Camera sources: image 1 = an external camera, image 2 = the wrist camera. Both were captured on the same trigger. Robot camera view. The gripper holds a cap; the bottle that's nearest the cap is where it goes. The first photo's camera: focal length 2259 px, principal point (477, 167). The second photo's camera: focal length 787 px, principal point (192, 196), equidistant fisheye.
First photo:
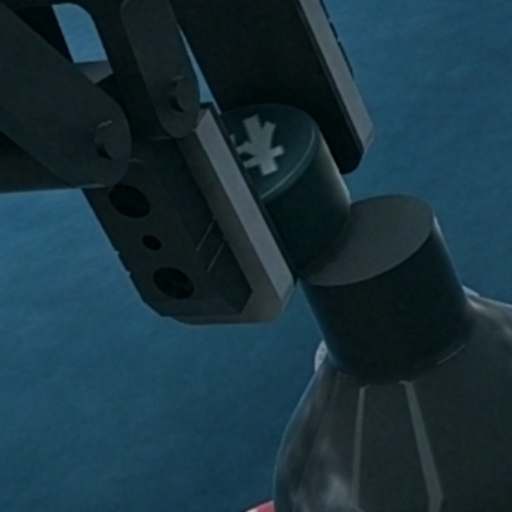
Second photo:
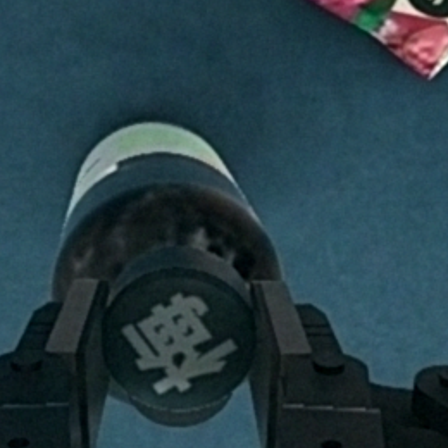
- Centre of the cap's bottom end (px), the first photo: (263, 230)
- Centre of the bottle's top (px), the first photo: (361, 239)
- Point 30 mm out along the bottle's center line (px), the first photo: (296, 80)
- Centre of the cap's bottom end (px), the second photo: (179, 314)
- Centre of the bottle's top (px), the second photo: (180, 379)
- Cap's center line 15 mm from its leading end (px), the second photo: (178, 345)
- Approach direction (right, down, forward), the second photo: [-0.09, -0.23, 0.97]
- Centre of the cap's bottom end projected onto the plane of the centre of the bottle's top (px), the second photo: (178, 308)
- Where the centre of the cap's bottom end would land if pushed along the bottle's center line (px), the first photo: (270, 246)

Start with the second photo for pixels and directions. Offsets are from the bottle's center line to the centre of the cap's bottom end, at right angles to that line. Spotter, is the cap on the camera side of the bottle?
Yes
